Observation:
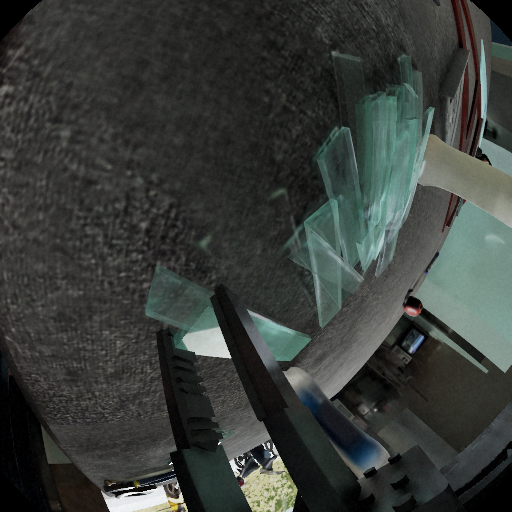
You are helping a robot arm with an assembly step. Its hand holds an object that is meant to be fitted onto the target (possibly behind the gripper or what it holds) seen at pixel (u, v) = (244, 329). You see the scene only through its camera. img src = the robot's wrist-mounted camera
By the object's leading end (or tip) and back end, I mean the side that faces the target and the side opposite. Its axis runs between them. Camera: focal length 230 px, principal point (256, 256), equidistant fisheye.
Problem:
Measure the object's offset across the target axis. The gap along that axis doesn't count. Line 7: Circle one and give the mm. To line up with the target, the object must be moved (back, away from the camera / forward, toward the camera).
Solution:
Back, away from the camera, 4.3 mm

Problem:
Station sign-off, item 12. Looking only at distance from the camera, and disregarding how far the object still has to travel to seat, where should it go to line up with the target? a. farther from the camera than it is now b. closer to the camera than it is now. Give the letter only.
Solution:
a

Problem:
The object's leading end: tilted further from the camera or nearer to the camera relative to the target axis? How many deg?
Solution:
Nearer, 3.8°

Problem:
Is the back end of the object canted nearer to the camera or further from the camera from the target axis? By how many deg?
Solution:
Further, 3.8°
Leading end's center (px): (263, 340)
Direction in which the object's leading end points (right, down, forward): [-0.58, -0.53, 0.62]
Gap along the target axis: 15.7 mm
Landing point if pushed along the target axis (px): (248, 322)
